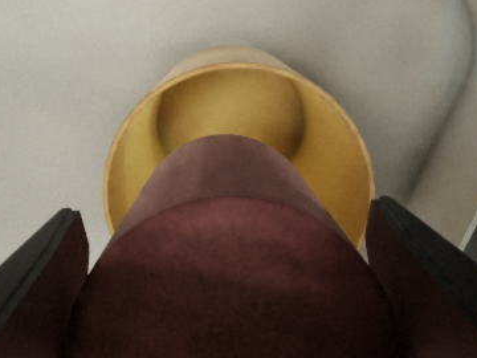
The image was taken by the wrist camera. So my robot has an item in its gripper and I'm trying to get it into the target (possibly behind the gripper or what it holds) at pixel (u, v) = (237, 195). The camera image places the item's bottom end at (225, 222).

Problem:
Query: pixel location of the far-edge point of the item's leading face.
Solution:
(232, 311)

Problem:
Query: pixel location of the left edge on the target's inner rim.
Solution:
(108, 205)

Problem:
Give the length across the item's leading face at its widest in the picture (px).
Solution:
179 px

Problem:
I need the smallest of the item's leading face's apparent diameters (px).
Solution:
175 px

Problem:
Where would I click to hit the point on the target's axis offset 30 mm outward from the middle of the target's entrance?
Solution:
(242, 240)

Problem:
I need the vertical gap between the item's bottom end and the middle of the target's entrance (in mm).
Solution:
27.4 mm

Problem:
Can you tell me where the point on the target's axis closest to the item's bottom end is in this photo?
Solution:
(241, 235)

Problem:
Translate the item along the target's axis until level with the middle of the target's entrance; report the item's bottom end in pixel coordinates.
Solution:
(223, 183)

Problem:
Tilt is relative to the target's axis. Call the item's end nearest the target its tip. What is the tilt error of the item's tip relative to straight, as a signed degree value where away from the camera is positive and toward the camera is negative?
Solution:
+13°

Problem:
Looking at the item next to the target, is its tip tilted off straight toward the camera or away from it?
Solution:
Its tip is tilted off away from the camera.

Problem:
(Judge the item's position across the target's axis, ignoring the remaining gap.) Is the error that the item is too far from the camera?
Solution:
No
